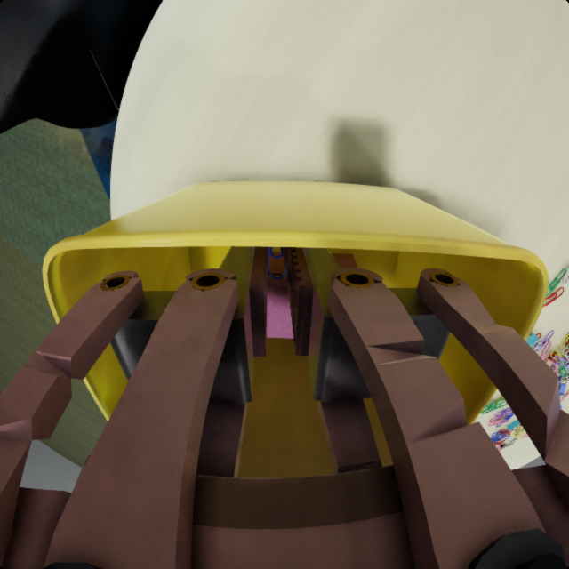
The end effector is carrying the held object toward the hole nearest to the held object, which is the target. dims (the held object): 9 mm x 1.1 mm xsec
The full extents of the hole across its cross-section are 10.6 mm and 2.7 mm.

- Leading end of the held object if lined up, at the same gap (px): x=277, y=271

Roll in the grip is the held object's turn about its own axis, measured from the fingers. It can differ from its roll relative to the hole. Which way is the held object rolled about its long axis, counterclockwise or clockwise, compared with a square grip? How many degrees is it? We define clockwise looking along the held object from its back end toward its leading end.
Clockwise, 22°

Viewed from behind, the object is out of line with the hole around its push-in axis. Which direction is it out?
Clockwise

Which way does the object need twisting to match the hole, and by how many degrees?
Counterclockwise, 16°
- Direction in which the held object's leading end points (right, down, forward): [-0.01, 0.88, 0.47]
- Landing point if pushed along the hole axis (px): x=276, y=281
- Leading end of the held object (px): x=276, y=279

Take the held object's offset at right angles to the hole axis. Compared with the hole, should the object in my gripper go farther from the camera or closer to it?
It should go farther from the camera.

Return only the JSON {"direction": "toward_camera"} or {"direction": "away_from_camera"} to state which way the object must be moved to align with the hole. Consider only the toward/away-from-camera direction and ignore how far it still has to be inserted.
{"direction": "away_from_camera"}

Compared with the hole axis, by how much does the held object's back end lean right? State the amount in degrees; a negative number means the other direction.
0
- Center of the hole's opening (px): x=277, y=274
